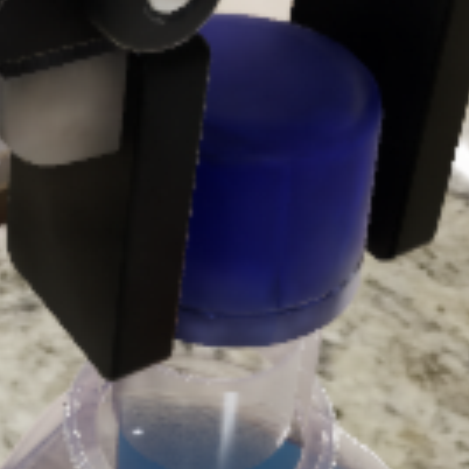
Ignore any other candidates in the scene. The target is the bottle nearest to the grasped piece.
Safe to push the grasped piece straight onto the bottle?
No. Tilt the grasped piece's back end 6° toward the viewer, pivoting on its leading end. Then push it straight on.
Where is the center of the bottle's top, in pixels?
[210, 304]
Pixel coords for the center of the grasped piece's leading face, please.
[219, 255]
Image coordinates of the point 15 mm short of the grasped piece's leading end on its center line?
[229, 138]
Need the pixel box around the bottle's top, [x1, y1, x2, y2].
[99, 228, 323, 392]
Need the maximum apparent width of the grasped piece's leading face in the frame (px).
282 px
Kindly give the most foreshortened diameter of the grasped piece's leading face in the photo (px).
171 px
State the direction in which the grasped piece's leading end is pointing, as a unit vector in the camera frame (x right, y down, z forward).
[-0.03, 0.89, 0.45]
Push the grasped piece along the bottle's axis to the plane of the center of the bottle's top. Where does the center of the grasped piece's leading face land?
[214, 302]
